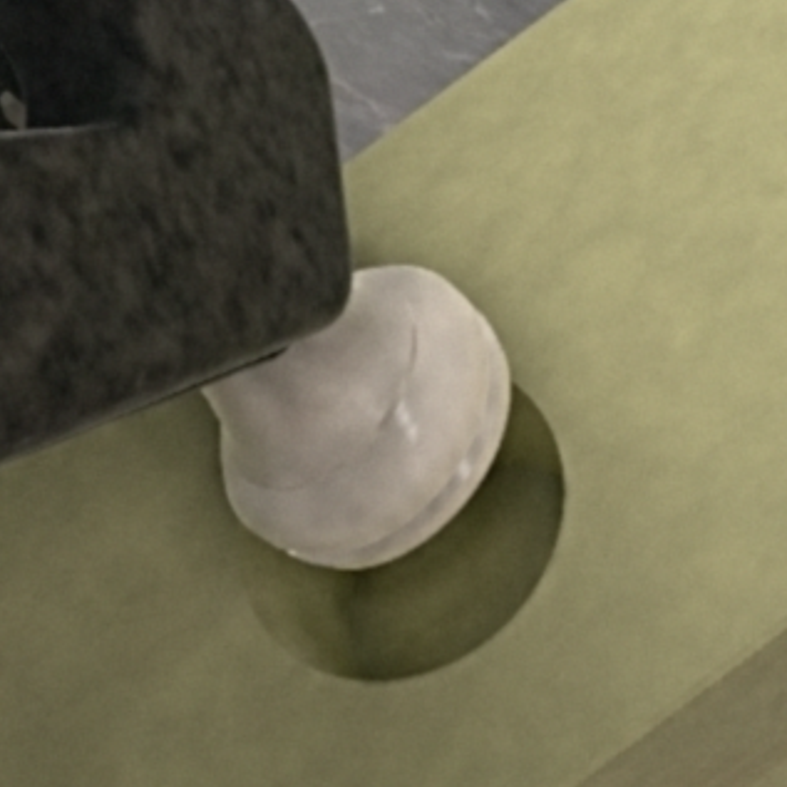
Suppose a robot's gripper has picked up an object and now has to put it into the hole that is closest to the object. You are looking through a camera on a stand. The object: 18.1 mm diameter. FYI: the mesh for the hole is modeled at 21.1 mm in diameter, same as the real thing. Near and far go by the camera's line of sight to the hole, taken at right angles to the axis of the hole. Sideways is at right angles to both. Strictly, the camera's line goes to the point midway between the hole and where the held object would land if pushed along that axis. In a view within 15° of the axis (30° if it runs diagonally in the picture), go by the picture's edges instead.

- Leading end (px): (391, 436)
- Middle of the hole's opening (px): (395, 510)
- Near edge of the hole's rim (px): (504, 626)
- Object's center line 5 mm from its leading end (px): (338, 396)
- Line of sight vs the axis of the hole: 32 degrees
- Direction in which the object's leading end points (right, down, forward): [0.54, 0.44, 0.72]
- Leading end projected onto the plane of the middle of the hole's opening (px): (407, 454)
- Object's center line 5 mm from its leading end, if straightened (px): (358, 399)
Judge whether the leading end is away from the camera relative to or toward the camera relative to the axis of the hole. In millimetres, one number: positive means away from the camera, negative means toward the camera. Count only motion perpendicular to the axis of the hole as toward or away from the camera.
+2.4
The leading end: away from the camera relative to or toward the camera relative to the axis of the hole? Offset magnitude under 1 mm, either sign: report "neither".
Away
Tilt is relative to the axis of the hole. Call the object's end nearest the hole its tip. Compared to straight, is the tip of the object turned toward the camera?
Yes
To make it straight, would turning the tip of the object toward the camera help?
No
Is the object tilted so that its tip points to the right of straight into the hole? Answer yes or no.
yes
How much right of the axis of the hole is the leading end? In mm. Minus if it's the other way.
+2.8
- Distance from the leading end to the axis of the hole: 3.7 mm
